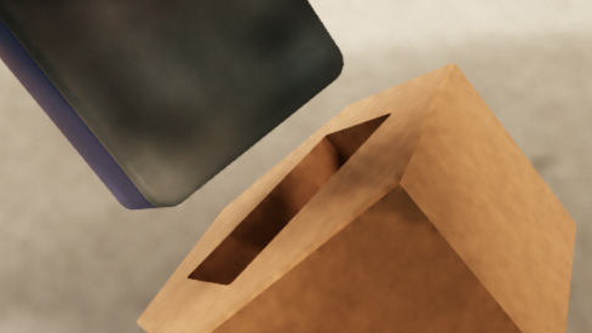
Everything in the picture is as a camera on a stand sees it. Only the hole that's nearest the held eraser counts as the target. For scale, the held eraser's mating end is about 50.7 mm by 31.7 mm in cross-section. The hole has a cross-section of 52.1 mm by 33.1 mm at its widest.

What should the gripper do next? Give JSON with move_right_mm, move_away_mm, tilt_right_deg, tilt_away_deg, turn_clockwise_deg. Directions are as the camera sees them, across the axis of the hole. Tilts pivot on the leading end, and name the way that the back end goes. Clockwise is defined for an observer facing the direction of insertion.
{"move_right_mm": -0.1, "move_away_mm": 3.7, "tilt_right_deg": -6, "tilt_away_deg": 1, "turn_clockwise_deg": 1}

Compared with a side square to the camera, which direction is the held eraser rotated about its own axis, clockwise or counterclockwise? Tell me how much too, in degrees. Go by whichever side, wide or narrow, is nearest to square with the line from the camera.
21 degrees counterclockwise
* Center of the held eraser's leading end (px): (237, 145)
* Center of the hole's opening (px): (284, 199)
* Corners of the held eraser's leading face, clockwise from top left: (133, 214), (285, 96), (350, 69), (171, 213)
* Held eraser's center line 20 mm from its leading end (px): (181, 66)
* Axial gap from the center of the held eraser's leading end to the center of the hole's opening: 16.6 mm
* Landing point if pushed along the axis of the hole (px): (287, 201)
